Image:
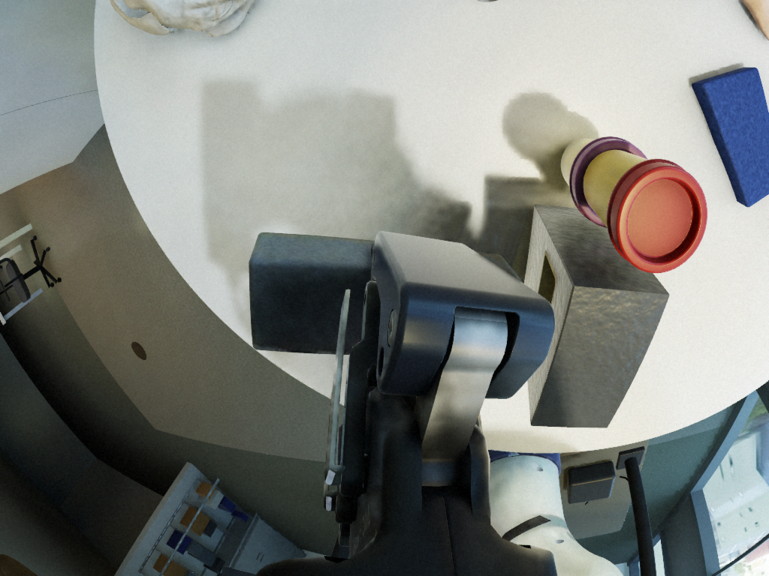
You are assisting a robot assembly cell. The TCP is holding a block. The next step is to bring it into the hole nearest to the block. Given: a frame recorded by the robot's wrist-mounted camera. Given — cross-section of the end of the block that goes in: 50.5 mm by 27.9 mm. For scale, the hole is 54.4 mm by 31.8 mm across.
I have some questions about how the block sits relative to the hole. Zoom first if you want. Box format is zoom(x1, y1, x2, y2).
zoom(200, 80, 630, 510)
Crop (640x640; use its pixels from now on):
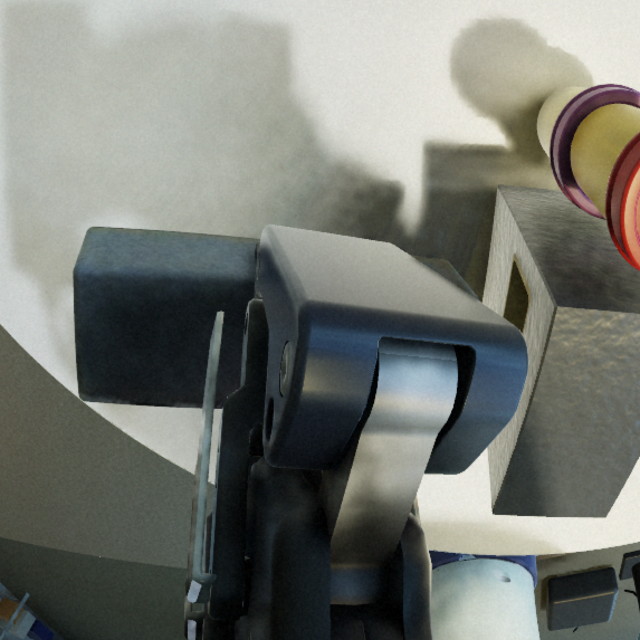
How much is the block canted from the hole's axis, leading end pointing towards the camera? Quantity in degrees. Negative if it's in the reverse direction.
-27
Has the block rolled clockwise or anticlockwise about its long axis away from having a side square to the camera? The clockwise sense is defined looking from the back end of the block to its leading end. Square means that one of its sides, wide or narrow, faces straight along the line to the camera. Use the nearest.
Clockwise
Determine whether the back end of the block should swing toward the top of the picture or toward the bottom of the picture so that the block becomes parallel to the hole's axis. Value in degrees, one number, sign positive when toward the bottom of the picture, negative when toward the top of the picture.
-1
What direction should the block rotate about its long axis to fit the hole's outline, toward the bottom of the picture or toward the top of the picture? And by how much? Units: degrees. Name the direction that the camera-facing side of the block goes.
Up, 3°
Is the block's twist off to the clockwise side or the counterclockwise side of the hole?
clockwise
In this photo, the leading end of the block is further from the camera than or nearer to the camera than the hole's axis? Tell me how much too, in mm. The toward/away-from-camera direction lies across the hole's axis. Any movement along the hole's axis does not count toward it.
Nearer, 0.5 mm
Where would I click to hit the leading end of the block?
(441, 336)
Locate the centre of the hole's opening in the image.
(508, 342)
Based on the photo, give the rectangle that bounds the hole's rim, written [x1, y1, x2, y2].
[491, 257, 529, 426]
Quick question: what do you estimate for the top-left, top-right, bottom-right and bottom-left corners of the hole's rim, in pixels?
(513, 257), (529, 299), (498, 426), (491, 375)
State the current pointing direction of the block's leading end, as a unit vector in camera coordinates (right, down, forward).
[0.97, 0.06, 0.23]
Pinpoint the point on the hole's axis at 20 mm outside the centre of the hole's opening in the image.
(456, 338)
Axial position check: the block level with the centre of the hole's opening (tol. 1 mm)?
No
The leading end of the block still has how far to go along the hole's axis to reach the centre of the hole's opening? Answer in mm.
25.4 mm
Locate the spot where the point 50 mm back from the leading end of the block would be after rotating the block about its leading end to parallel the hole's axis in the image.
(308, 325)
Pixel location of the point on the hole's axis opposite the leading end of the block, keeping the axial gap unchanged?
(441, 337)
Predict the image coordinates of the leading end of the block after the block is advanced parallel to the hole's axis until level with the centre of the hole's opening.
(508, 341)
